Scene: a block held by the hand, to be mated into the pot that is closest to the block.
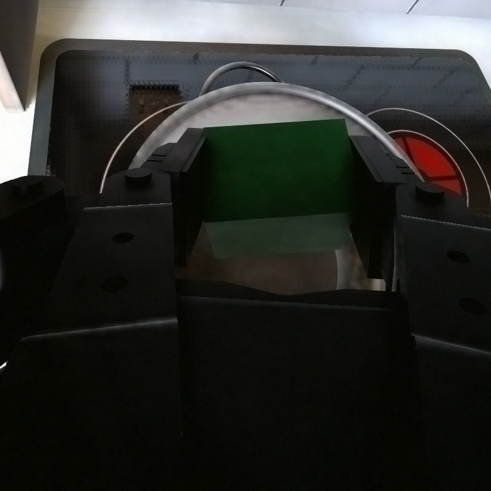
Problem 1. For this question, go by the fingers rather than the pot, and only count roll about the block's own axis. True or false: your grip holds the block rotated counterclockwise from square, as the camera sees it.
True

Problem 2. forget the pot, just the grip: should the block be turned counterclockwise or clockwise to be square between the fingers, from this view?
clockwise

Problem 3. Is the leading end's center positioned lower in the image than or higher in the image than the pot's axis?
Higher

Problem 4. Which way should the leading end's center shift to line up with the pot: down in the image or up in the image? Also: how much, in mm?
Down, 2.1 mm

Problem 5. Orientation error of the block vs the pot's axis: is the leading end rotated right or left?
Right

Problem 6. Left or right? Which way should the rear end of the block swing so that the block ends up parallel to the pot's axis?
Right

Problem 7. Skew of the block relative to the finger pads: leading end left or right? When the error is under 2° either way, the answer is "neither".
neither

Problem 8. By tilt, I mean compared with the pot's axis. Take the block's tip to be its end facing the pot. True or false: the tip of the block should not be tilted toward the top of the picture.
False

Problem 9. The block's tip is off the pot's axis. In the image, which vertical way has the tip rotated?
Down

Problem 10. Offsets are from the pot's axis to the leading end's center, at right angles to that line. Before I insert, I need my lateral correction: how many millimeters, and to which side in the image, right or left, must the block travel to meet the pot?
10.2 mm, right

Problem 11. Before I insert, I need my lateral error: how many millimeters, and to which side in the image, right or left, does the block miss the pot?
10.2 mm, left

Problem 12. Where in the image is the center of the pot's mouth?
(294, 229)

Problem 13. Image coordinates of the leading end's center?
(274, 212)

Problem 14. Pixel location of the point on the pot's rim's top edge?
(288, 88)

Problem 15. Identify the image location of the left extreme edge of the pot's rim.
(121, 216)

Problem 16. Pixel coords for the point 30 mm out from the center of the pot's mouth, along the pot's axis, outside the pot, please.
(328, 202)

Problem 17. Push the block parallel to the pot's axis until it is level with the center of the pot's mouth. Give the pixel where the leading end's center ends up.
(266, 220)

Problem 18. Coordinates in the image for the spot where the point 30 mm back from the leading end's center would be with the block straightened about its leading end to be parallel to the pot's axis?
(306, 180)

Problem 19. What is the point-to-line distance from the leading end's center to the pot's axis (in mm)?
10.4 mm
